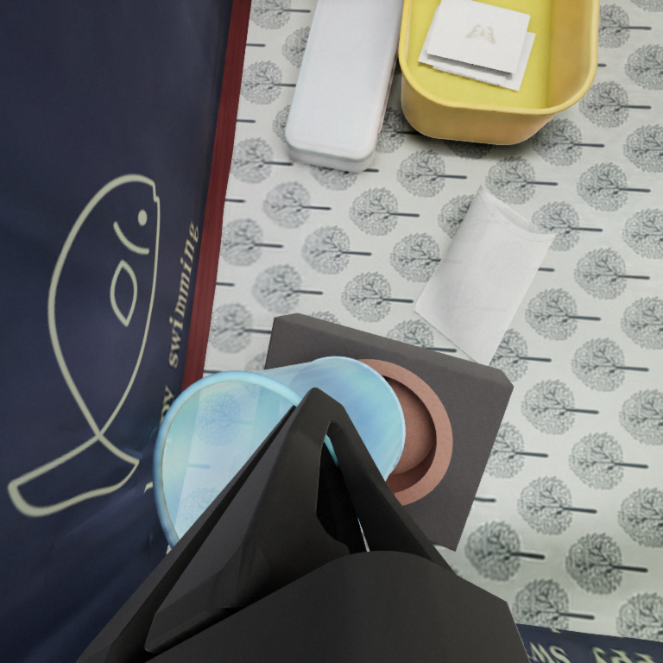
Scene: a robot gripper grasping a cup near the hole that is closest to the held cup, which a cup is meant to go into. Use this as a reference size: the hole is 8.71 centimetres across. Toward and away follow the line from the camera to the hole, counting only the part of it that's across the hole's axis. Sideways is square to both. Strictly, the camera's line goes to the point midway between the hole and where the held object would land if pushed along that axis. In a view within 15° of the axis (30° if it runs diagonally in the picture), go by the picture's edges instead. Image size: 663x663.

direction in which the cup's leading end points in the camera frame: [0.39, -0.02, 0.92]
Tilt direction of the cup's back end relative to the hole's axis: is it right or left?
left
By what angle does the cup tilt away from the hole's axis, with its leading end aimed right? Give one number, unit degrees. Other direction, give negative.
8
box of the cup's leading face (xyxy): [280, 356, 405, 490]
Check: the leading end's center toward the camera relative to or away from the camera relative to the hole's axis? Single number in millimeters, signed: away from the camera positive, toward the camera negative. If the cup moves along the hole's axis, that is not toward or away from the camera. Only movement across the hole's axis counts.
-7
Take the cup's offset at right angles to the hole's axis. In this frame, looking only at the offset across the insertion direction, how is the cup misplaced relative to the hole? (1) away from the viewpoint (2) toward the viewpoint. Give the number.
2
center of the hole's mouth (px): (370, 434)
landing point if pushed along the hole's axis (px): (347, 409)
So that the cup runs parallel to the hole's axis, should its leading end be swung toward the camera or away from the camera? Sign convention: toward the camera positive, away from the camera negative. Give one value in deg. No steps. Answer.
3
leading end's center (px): (338, 422)
